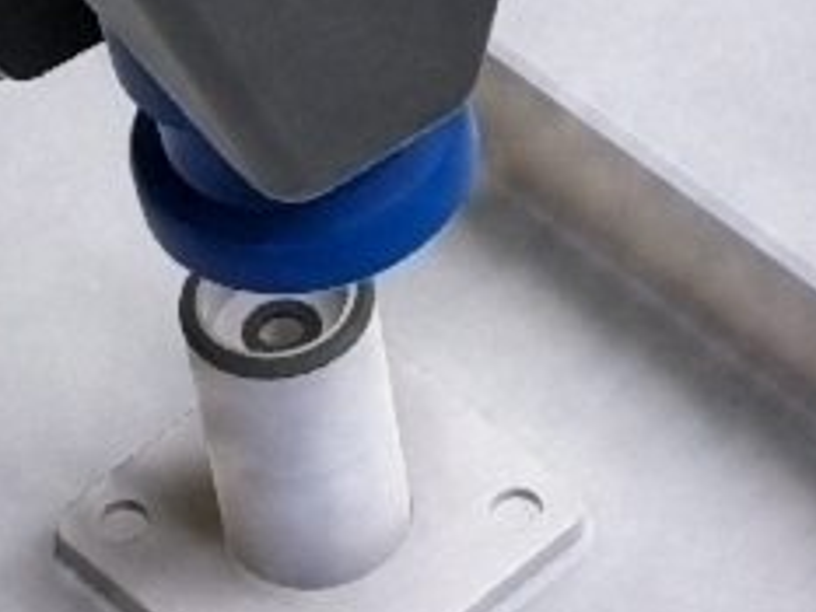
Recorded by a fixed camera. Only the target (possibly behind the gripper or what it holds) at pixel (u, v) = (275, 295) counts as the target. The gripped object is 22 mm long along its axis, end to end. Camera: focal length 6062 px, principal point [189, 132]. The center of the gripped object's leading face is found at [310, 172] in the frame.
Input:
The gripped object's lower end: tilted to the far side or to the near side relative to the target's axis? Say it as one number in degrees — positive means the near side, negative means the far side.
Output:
1
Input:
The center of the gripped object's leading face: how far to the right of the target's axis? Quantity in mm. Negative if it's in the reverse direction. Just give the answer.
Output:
2
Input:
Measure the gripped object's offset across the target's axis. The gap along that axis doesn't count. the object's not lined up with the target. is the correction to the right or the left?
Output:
to the left
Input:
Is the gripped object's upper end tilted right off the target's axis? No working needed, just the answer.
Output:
no
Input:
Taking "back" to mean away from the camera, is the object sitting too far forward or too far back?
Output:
too far forward
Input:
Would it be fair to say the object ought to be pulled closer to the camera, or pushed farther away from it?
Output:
pushed
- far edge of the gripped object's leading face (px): [287, 52]
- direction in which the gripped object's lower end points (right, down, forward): [0.19, 0.67, 0.72]
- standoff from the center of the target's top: 12 mm
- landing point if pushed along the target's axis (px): [343, 358]
